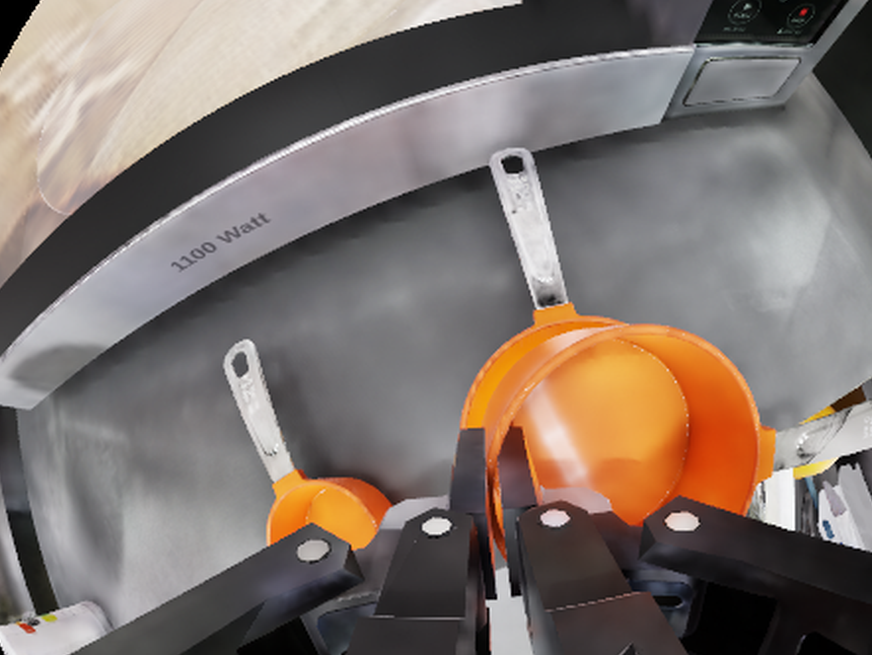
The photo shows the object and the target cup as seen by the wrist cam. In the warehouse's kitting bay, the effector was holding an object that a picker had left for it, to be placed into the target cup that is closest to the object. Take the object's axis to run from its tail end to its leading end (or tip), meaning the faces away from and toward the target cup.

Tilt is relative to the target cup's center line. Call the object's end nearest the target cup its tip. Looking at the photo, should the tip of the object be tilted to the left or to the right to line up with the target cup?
To the right.
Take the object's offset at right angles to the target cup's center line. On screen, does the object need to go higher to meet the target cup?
Yes
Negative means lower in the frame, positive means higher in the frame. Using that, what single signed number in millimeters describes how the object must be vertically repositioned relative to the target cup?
+1.2 mm
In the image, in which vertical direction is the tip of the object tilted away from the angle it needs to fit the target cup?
Up
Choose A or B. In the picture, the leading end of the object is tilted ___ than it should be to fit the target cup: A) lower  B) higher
B
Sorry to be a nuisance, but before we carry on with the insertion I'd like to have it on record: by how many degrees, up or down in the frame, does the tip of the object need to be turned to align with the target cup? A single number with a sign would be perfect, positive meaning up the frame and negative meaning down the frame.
-15°
